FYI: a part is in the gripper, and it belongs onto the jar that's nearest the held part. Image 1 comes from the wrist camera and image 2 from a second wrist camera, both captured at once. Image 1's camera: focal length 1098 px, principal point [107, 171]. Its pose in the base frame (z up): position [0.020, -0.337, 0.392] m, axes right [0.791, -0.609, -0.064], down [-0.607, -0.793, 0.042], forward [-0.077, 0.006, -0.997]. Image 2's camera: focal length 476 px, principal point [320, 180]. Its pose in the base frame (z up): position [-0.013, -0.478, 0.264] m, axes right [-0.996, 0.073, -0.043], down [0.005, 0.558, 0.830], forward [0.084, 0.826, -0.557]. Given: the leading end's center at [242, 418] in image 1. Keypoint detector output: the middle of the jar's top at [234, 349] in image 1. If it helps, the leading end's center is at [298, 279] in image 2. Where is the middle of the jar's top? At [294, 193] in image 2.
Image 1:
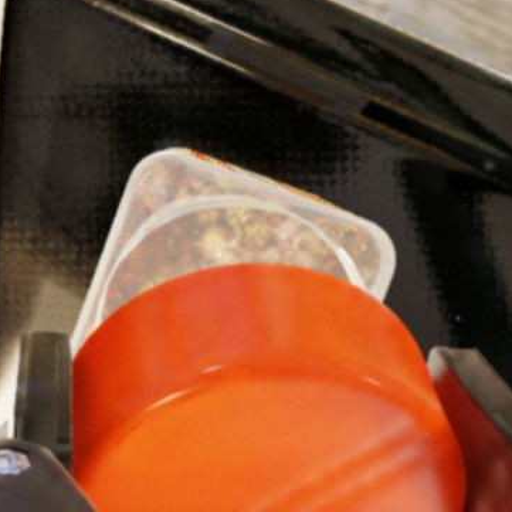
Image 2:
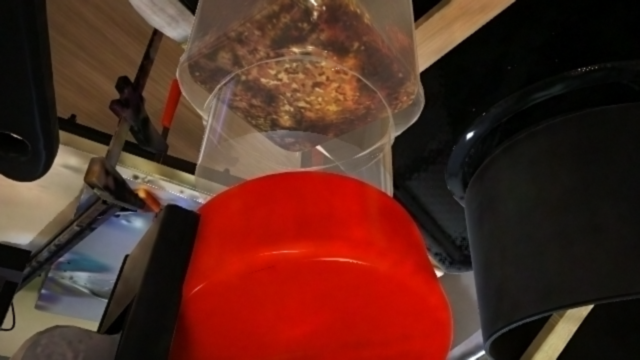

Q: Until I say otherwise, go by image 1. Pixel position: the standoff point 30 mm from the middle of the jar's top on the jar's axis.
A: [245, 391]

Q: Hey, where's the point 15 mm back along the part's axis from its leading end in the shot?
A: [257, 489]

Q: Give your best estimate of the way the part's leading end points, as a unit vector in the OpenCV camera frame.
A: [-0.03, -0.46, 0.89]

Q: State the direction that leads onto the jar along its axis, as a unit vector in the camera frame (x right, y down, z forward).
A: [0.06, -0.04, 1.00]

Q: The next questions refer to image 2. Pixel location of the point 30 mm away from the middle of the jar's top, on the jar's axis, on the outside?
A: [284, 306]

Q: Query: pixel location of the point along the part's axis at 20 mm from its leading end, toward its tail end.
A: [307, 355]

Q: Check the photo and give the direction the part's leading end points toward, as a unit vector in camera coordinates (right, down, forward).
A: [-0.12, -0.53, 0.84]

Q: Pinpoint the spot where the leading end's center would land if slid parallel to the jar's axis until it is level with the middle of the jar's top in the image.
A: [305, 184]

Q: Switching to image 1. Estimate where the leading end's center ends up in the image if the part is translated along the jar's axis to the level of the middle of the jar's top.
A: [234, 380]

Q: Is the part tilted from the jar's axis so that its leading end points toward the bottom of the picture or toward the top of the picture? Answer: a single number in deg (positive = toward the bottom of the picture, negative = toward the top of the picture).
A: -25

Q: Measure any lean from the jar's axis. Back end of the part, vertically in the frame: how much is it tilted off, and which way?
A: 25°, down

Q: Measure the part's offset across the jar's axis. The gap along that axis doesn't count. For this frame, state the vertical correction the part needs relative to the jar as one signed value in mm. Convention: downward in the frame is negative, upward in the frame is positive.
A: +5.4 mm

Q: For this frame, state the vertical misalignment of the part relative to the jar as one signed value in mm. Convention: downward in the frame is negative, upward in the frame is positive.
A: -5.4 mm

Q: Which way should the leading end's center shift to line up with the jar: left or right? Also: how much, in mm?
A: Right, 0.1 mm

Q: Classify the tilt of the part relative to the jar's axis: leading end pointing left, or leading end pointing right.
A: Left

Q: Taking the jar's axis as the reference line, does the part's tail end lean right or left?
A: Right

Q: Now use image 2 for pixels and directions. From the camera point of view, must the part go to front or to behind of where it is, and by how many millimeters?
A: To behind, 4.7 mm

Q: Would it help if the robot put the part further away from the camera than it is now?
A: Yes
